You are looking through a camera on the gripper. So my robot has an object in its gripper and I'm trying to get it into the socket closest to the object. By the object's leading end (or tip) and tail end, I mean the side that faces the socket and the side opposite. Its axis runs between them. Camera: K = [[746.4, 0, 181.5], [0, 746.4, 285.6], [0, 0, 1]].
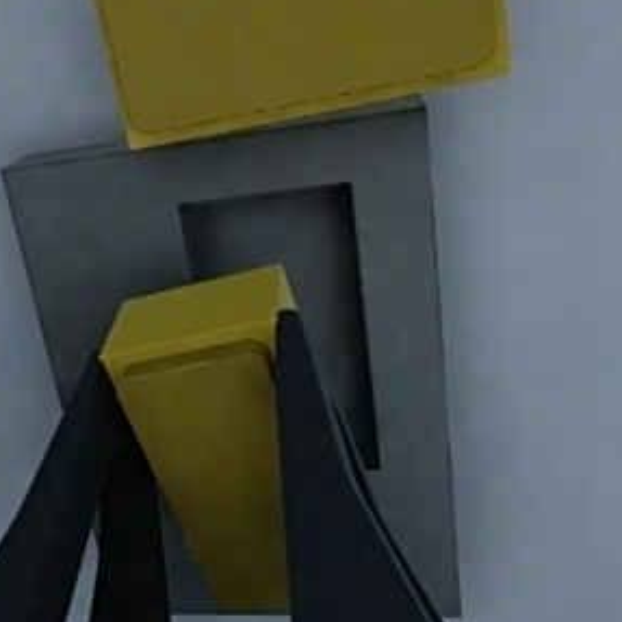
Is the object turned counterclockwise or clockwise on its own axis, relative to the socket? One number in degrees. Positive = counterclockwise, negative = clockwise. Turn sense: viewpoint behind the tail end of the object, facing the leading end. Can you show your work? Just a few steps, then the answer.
Across its leading end, its midline runs from [179, 427] to [327, 400]
Matched to the socket, that would run from [176, 418] to [329, 409]
So it's rolled about 8° counterclockwise
=> +8

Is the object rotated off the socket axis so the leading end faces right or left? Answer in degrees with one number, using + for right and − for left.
-3

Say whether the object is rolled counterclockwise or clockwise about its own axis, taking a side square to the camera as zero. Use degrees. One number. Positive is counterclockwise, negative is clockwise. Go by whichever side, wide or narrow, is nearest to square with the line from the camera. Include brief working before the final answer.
Across its leading end, its midline runs from [179, 427] to [327, 400]
Square to the camera, that would run from [174, 402] to [328, 425]
So it's rolled about 23° counterclockwise
=> +23

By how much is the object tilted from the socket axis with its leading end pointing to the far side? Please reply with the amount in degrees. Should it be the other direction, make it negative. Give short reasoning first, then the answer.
Leading end at [250, 414]
20 mm back along its center line: [241, 484]
If it were straight, that would be at [238, 470]
The difference has a component of 13.1 px to the far side
At about 4.61 px/mm, that's 13.1 / 4.61 = 2.8 mm
Its tail end leans asin(2.8 / 20) = 8° that way, so its leading end points to the near side
=> -8

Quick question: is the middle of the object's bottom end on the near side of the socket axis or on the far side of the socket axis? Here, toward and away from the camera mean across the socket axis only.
Far side

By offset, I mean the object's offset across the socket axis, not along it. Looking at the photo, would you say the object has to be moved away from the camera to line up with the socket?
No
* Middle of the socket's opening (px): [283, 341]
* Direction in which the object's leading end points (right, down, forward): [0.16, -0.49, 0.86]
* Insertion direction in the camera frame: [0.20, -0.35, 0.92]
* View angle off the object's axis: 39 degrees
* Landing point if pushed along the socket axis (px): [260, 371]
